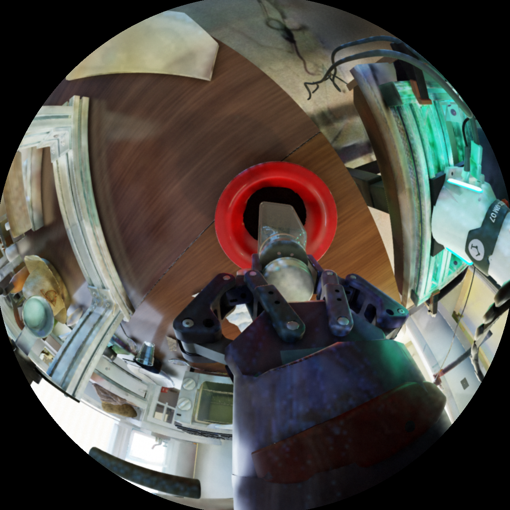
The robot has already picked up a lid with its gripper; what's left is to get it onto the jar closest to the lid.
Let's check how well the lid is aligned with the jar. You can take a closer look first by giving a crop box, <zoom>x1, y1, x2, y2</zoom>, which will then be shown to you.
<zoom>220, 220, 340, 340</zoom>
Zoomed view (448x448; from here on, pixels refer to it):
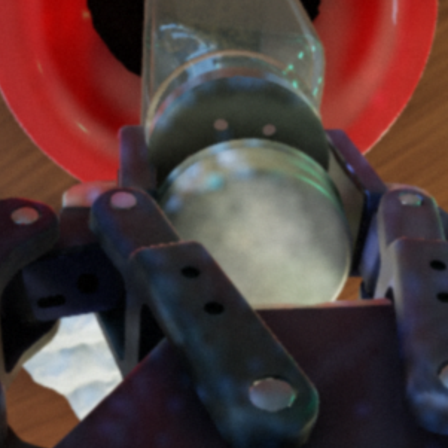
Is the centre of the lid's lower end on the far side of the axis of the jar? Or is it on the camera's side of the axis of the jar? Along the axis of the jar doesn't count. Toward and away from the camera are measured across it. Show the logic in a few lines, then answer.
Leading end at [248, 233], jar at [240, 167]
Gap along the axis ≈ 4.9 mm
Pushed straight on, it lands at [245, 220]
Its miss has a component of 53.0 px away from the camera
Scale that way ≈ 3.58 px/mm
Offset = 53.0 / 3.58 = 14.8 mm
Answer: Far side
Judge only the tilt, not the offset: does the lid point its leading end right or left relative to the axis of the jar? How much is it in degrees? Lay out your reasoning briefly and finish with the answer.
Leading end at [248, 233]
10 mm back along its center line: [256, 258]
If it were straight, that would be at [254, 262]
The difference has a component of 2.2 px right
At about 4.69 px/mm, that's 2.2 / 4.69 = 0.5 mm
Its tail end leans asin(0.5 / 10) = 3° that way, so its leading end points left
Answer: Left, 3°
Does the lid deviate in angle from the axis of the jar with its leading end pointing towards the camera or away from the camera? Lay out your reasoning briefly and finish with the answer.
If it were straight, the lid would be seen about 40° from end-on
It's seen about 34° from end-on
Its tail end leans 40 - 34 = 6° towards the camera, so its leading end points away from the camera
Answer: Away
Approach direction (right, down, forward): [0.01, -0.50, 0.87]
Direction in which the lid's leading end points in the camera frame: [-0.01, -0.41, 0.91]
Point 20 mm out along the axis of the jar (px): [252, 223]
